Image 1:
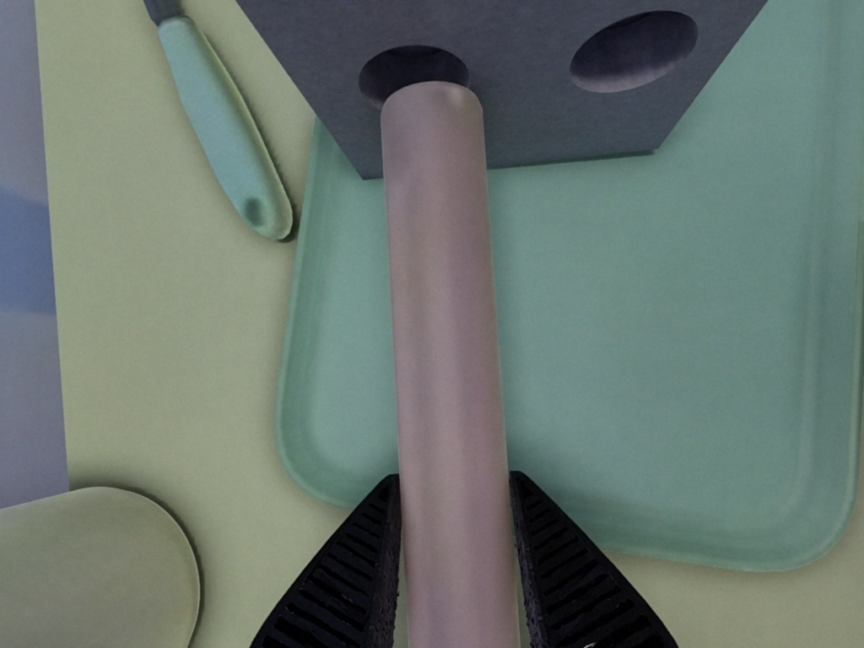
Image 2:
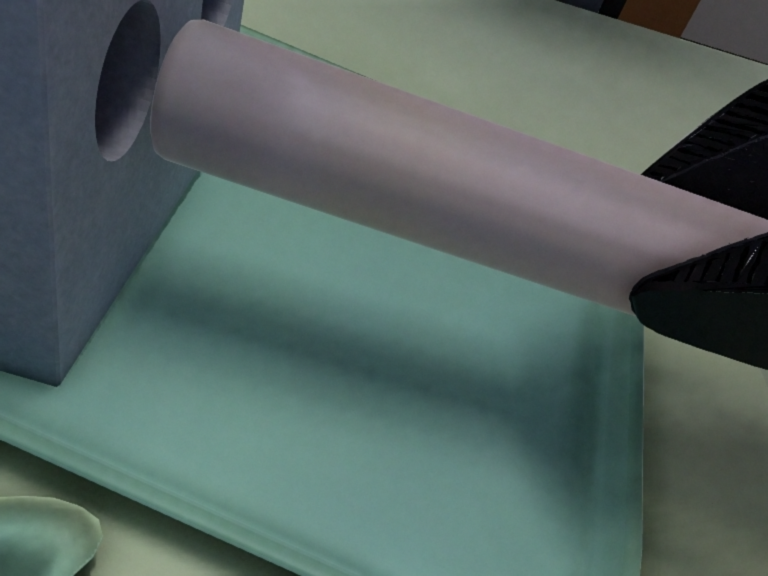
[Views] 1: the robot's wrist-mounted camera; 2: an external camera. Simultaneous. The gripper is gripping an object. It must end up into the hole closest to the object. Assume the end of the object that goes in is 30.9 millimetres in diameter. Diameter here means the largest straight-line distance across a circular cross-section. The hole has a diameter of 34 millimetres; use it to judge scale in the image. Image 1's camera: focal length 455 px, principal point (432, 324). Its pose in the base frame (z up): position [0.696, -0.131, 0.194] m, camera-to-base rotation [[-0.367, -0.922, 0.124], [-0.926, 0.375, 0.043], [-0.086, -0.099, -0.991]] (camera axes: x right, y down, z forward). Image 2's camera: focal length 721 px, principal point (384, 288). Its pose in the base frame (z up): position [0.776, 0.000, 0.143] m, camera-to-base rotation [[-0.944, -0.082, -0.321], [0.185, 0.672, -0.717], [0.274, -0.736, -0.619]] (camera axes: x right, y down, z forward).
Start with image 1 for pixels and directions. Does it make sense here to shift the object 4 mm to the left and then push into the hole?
Yes. It's already straight, so go ahead.
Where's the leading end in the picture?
(431, 108)
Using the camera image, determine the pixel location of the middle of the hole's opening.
(414, 85)
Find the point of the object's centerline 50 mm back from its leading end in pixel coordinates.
(441, 274)
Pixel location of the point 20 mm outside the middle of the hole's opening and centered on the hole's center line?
(417, 149)
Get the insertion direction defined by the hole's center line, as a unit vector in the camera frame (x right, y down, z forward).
[-0.05, -0.99, 0.10]
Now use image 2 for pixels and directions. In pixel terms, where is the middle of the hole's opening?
(130, 83)
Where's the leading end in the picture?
(172, 87)
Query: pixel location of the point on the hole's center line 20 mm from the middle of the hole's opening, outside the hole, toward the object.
(222, 113)
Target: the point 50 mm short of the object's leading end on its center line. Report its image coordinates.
(392, 162)
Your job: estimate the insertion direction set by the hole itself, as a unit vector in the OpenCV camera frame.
[-0.95, -0.29, -0.07]
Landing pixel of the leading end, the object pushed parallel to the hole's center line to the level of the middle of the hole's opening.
(138, 76)
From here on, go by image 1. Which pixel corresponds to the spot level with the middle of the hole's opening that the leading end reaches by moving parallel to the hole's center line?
(429, 84)
